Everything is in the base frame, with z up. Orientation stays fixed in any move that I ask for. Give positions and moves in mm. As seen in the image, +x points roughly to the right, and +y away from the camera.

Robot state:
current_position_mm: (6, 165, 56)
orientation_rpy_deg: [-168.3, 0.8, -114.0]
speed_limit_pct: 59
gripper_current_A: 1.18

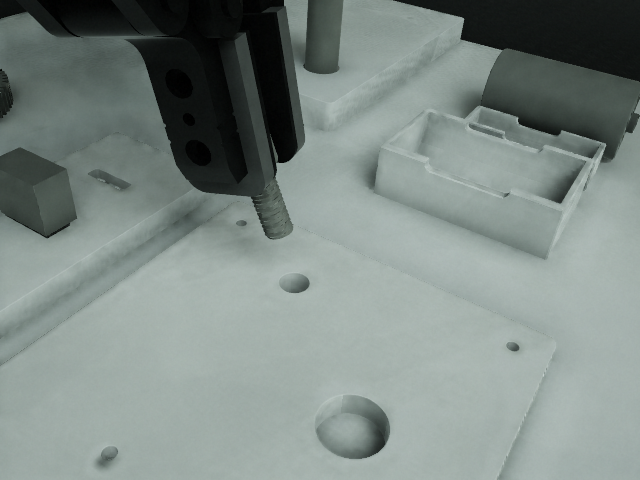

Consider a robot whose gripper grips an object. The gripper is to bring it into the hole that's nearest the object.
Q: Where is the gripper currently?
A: (6, 165, 56)
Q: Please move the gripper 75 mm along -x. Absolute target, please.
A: (-69, 165, 56)
